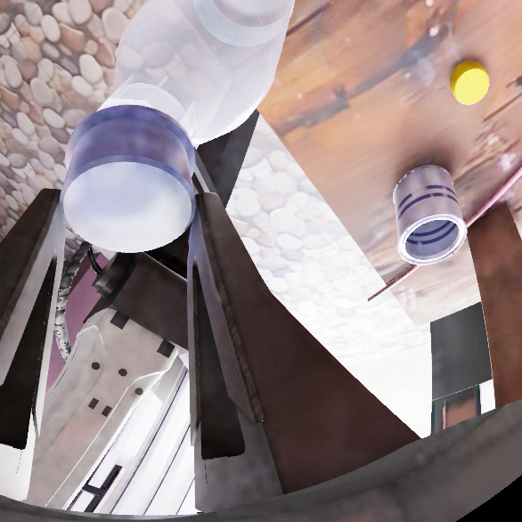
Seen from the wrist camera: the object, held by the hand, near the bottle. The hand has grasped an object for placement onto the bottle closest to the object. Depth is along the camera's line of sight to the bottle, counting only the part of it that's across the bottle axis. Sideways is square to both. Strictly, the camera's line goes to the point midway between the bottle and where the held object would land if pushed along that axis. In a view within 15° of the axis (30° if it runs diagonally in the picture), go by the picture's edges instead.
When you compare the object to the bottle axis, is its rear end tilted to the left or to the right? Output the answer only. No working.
right

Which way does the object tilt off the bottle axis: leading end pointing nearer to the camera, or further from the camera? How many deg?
further, 13°

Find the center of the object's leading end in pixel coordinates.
(130, 159)

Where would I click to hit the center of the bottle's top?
(133, 140)

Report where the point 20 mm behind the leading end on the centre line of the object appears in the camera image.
(127, 211)

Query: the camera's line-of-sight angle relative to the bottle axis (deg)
41°

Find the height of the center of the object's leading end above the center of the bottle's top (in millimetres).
7 mm

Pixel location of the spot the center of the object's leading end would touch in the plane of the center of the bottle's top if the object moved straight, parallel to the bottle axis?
(141, 145)
